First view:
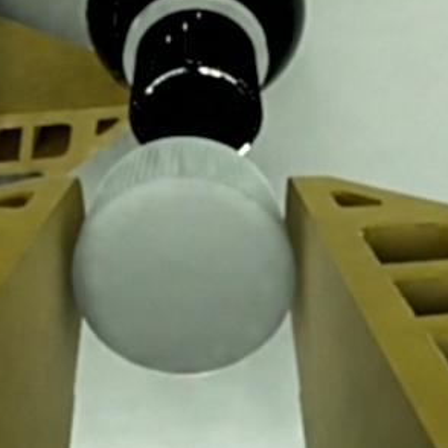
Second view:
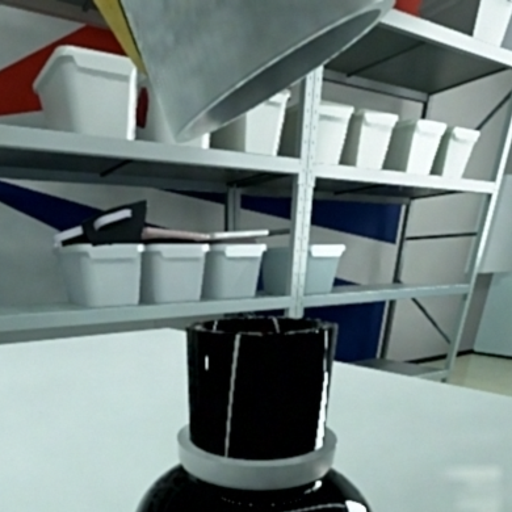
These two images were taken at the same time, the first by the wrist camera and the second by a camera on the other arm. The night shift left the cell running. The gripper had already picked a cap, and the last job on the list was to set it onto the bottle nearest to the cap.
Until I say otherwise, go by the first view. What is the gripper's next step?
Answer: Swing the cap's tail end 24 deg away from the viewer, pivoting on its leading end. Move the cap 1.6 mm to the right. Then slide it straight on.
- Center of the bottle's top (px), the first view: (195, 117)
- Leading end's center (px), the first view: (184, 229)
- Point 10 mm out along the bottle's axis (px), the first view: (195, 153)
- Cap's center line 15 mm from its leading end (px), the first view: (183, 270)
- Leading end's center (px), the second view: (275, 81)
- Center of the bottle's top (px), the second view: (260, 324)
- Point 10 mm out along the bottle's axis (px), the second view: (263, 250)
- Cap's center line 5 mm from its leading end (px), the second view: (260, 27)
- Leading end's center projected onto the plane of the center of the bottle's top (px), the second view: (263, 325)
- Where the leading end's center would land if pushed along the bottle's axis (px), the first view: (186, 117)
